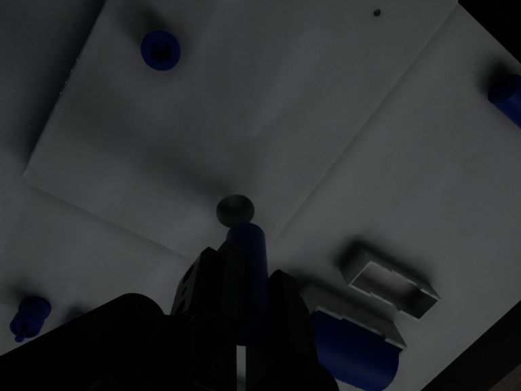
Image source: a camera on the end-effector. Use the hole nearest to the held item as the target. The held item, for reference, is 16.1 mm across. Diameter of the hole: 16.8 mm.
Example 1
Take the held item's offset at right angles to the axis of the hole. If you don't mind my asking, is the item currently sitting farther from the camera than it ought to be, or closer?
farther
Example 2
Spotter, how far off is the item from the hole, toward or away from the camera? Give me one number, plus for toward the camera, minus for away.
-4 mm
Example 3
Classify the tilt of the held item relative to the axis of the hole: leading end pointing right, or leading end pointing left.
right
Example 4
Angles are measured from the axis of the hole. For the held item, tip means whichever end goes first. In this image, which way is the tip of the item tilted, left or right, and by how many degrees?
Right, 6 degrees
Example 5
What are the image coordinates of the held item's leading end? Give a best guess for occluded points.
(245, 238)
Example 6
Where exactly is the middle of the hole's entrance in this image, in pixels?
(235, 211)
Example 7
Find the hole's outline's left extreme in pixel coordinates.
(216, 214)
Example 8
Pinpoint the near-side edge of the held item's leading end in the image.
(242, 221)
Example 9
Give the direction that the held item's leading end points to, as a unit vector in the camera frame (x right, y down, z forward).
[-0.03, -0.45, 0.89]
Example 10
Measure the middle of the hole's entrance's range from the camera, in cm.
17.8 cm
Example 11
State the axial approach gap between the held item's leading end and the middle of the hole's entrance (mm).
16
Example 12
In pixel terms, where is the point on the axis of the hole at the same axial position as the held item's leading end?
(238, 231)
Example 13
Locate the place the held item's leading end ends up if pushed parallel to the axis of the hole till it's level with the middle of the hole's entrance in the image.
(242, 218)
